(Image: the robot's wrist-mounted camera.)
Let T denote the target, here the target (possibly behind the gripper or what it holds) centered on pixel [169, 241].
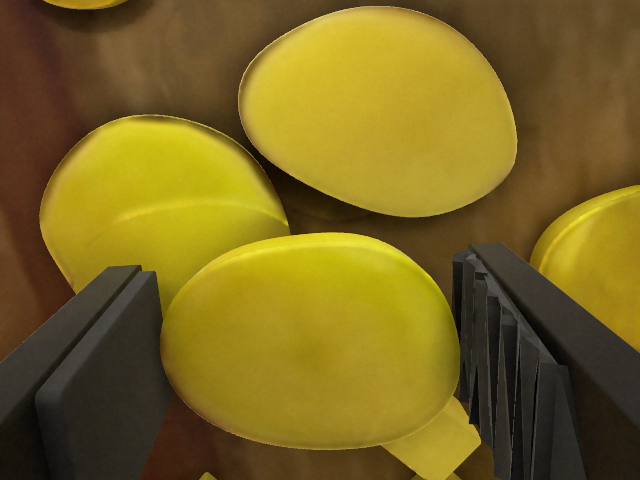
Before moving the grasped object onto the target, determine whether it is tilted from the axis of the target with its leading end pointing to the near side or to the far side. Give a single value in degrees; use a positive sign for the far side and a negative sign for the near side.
0
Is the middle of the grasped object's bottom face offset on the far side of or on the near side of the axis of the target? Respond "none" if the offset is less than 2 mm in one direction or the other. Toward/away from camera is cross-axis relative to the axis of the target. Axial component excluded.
far side
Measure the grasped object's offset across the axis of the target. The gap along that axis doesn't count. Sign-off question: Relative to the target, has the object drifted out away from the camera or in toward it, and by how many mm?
Out away from the camera, 3.7 mm
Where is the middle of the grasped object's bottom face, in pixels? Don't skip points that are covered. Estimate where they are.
(311, 329)
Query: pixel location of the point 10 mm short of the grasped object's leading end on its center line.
(311, 352)
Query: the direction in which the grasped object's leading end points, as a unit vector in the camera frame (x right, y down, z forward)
[-0.03, -0.28, 0.96]
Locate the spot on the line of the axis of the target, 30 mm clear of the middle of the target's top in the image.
(135, 287)
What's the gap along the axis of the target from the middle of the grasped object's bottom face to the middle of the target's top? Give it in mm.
20.0 mm
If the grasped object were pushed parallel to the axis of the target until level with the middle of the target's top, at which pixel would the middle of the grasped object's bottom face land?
(308, 294)
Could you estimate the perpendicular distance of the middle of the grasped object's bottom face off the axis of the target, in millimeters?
34.5 mm
